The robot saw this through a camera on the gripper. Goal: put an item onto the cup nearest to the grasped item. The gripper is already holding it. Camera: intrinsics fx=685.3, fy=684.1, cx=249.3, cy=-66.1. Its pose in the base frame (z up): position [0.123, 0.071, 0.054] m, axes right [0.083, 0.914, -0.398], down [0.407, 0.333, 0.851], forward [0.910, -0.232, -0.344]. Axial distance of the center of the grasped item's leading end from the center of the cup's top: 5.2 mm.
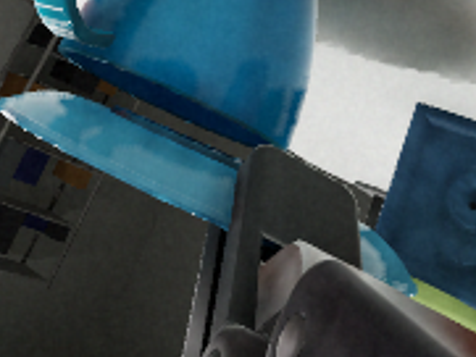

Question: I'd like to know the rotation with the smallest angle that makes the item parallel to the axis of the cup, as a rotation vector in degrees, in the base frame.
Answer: [0, -4, 0]
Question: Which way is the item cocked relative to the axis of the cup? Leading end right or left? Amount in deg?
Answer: 0.8° left
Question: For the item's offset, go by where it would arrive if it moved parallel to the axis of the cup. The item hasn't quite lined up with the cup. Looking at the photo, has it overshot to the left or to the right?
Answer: It has overshot to the right.
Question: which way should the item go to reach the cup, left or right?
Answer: left
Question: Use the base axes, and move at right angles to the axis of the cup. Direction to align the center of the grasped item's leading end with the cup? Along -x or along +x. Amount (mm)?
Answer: Unclear from this view: somewhere between 8.0 mm -x and 2.0 mm +x. I'd look again from closer, or from another side.
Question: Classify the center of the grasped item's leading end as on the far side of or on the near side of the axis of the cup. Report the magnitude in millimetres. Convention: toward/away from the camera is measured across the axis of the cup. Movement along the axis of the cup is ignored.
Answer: Hard to tell from this view: somewhere between 11.0 mm to the near side and 15.0 mm to the far side. I'd look again from closer, or from another side.
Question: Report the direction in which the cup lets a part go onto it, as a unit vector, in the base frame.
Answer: [0.00, 0.00, -1.00]
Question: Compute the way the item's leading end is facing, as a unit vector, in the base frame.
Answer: [-0.07, 0.00, -1.00]
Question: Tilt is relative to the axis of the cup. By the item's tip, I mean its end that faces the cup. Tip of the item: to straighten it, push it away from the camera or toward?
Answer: Away
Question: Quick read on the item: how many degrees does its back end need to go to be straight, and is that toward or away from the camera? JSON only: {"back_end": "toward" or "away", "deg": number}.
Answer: {"back_end": "toward", "deg": 3.7}
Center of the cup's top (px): (170, 104)
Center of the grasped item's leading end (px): (219, 151)
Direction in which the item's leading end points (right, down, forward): [0.39, -0.88, 0.28]
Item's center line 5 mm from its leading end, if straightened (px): (210, 172)
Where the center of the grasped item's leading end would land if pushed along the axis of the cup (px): (228, 129)
